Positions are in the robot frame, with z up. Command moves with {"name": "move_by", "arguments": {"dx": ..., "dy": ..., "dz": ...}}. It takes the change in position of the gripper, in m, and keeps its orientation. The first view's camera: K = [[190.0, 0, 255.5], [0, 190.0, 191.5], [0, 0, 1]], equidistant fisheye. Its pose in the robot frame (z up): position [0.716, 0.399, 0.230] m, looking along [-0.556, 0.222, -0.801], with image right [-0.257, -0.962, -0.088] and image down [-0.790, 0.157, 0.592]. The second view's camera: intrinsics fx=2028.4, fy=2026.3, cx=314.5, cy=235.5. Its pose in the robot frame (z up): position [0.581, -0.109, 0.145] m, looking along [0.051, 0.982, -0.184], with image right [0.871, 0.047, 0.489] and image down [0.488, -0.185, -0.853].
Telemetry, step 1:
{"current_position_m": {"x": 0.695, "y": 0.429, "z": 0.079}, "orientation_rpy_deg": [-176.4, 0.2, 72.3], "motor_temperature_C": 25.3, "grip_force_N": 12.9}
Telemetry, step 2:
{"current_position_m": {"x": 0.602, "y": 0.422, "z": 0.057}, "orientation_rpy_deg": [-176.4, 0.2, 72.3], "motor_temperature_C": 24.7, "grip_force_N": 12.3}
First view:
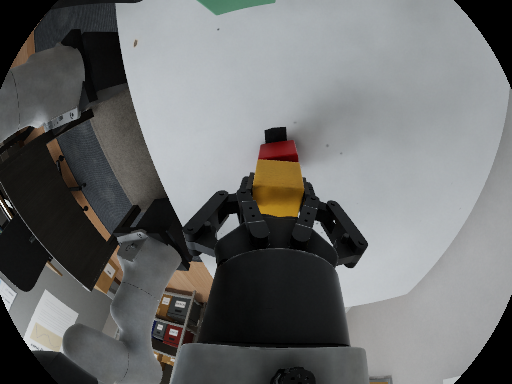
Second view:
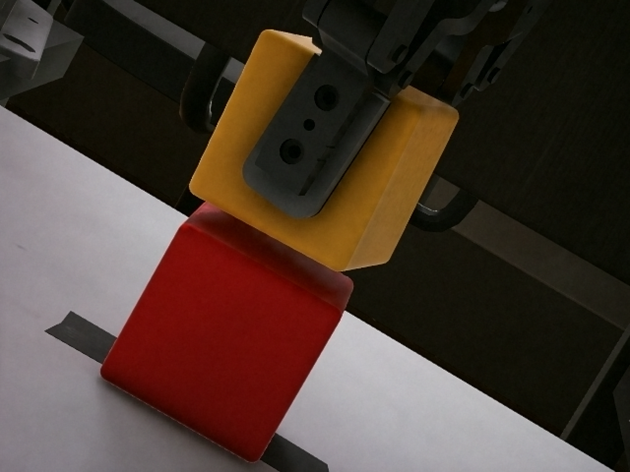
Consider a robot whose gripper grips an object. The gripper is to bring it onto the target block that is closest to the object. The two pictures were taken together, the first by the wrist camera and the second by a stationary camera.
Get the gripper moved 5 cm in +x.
{"name": "move_by", "arguments": {"dx": 0.050, "dy": 0.000, "dz": 0.000}}
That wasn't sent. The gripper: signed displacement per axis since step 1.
{"x": -0.093, "y": -0.007, "z": -0.022}
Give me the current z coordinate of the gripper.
0.057 m
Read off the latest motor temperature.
24.7 C
